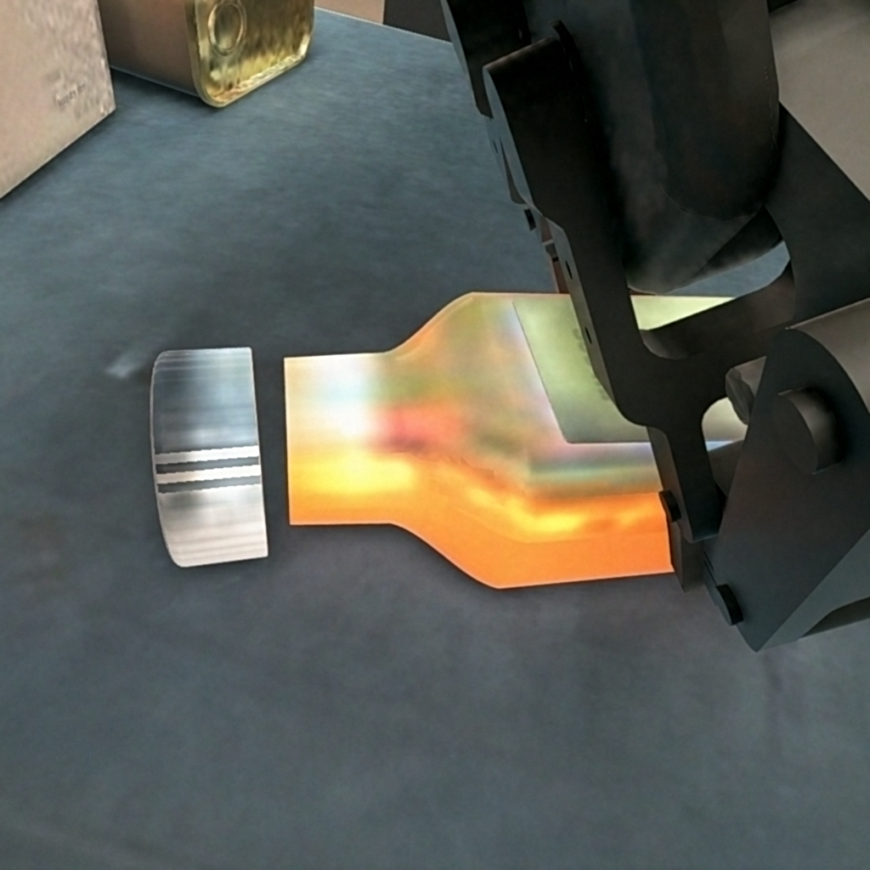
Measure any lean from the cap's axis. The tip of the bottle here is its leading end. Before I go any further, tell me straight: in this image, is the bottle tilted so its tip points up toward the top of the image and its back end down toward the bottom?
Yes
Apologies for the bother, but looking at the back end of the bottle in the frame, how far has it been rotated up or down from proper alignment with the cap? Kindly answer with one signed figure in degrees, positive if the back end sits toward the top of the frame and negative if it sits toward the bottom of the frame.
-3°
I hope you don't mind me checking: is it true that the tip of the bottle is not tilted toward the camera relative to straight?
Yes
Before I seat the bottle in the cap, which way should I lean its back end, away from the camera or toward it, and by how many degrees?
Away from the camera, by 2 degrees.
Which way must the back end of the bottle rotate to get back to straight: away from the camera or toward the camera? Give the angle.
Away from the camera, 2°
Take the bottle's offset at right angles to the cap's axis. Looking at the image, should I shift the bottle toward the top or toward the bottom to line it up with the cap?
Shift it toward the bottom of the image.
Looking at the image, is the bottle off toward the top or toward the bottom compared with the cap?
It's off toward the top of the image.
